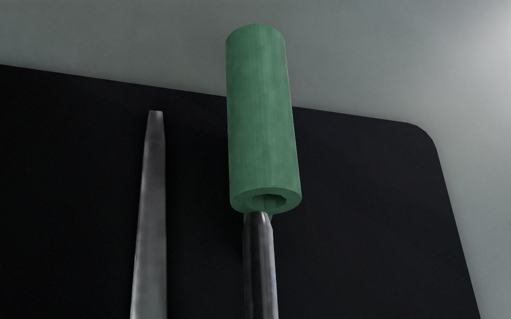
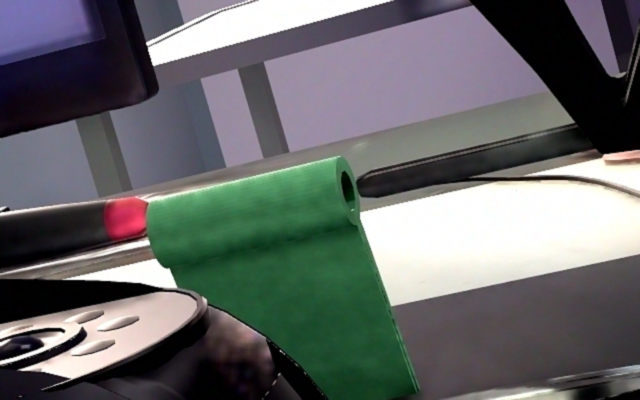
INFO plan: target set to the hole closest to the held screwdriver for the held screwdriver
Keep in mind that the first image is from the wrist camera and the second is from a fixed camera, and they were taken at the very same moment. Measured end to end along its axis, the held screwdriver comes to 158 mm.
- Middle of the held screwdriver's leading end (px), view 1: (256, 215)
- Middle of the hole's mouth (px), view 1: (266, 202)
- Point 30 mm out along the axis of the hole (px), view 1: (273, 312)
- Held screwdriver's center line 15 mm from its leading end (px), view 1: (259, 269)
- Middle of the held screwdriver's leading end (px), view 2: (359, 187)
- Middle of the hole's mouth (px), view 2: (348, 190)
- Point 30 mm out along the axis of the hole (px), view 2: (449, 167)
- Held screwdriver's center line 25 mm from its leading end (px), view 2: (444, 167)
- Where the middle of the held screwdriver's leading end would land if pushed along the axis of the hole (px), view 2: (344, 190)
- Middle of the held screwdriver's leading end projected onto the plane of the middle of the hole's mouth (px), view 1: (255, 200)
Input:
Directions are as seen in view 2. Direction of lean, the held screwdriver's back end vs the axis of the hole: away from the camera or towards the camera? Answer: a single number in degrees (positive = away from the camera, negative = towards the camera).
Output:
-0.4
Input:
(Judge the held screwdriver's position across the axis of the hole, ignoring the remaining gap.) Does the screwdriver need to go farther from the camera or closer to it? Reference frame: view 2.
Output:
Farther from the camera, by 3.5 mm.
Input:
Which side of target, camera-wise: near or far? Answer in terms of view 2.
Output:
Near.
